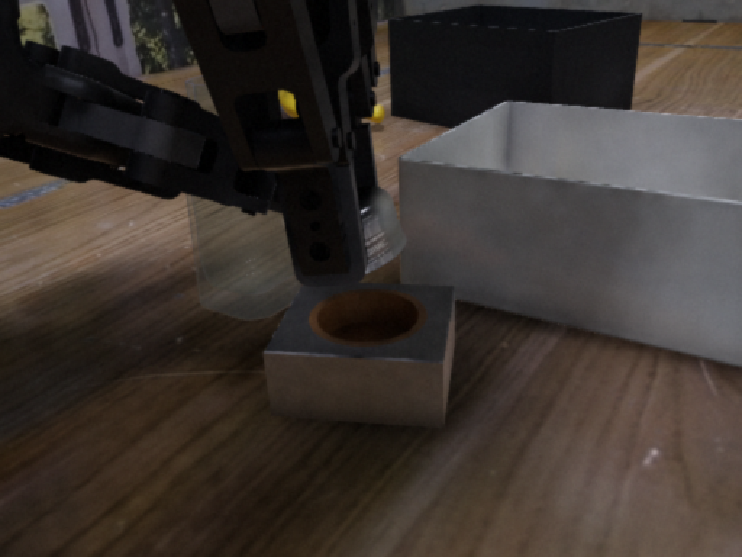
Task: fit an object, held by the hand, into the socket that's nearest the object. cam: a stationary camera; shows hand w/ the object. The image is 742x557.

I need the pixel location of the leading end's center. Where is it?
(360, 257)

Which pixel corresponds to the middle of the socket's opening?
(367, 315)

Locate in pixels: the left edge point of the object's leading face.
(314, 275)

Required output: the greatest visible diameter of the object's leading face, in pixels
100

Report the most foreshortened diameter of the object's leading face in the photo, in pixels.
34

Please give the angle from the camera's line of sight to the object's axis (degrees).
70

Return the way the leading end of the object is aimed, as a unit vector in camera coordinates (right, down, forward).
[0.37, 0.85, 0.37]

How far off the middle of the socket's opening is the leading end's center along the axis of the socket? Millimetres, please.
21.9 mm

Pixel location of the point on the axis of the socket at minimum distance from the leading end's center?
(364, 257)

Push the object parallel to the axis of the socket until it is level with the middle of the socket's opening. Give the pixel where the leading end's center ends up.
(363, 314)

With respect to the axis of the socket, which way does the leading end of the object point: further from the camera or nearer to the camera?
Nearer

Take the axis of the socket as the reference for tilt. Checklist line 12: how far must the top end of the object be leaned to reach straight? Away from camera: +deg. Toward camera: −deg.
-3°

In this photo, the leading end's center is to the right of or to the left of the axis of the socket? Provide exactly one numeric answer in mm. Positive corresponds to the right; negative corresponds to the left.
-1.6

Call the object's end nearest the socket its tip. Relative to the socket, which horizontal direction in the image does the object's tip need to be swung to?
Left

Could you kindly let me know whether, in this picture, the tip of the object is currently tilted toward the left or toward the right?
The tip is tilted toward the right.

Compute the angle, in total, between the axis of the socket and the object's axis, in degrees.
20
